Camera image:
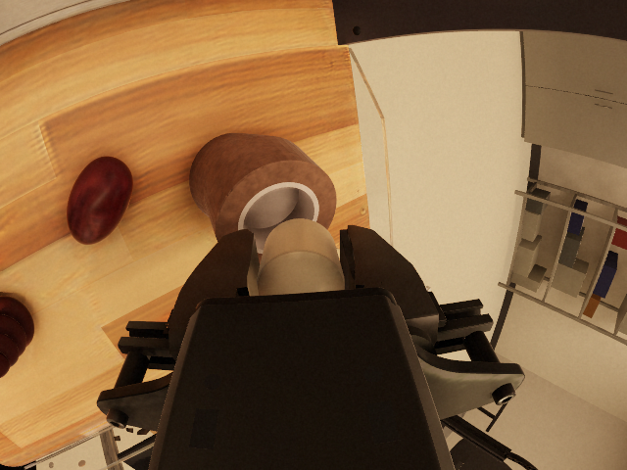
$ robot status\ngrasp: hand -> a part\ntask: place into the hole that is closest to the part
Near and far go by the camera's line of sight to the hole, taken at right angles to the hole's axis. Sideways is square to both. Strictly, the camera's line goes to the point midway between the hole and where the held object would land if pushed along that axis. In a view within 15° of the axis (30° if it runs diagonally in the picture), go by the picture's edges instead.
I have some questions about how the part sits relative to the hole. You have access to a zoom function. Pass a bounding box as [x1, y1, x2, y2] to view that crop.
[160, 130, 370, 340]
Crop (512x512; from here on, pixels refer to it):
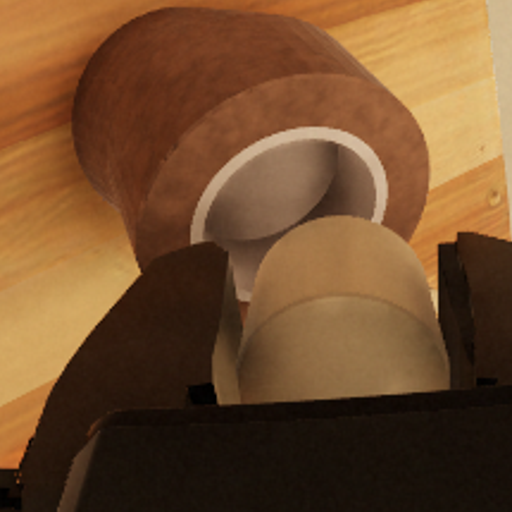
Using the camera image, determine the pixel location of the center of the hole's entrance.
[292, 220]
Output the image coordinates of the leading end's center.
[341, 296]
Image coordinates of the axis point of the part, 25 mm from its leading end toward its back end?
[342, 375]
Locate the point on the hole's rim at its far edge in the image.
[327, 274]
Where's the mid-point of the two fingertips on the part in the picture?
[340, 302]
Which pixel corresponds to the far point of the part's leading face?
[374, 365]
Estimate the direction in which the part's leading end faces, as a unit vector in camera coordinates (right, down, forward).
[-0.05, -0.38, 0.93]
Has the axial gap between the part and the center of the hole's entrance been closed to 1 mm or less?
no
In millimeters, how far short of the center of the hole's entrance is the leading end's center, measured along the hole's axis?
21.3 mm
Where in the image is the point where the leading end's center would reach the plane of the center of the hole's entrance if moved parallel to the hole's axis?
[293, 223]
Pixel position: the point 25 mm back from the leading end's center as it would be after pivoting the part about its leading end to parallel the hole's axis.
[412, 406]
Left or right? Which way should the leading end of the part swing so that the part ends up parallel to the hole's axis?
left
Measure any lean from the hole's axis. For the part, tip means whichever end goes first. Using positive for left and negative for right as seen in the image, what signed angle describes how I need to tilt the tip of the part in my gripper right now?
13°
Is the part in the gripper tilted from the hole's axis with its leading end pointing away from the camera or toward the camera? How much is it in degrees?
away, 28 deg
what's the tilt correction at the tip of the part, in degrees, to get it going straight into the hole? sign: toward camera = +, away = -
+28°
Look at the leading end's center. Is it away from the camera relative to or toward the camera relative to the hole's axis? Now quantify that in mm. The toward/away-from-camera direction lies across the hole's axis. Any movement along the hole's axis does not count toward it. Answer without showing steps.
away, 0.6 mm
